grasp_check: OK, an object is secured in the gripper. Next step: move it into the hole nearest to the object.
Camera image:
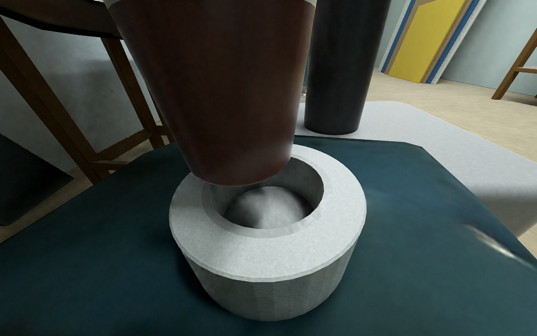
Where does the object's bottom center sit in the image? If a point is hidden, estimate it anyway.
(241, 157)
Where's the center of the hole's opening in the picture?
(266, 181)
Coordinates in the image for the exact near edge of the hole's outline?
(275, 228)
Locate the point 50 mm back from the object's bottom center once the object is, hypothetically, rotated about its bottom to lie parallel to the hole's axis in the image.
(219, 17)
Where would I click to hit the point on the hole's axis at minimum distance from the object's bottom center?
(265, 164)
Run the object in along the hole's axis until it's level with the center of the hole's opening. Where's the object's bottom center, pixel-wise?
(244, 174)
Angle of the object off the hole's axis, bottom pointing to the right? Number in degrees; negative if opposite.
-1
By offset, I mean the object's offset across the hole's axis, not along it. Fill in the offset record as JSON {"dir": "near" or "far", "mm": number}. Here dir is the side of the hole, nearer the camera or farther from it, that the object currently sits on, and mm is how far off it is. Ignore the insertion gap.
{"dir": "far", "mm": 8.0}
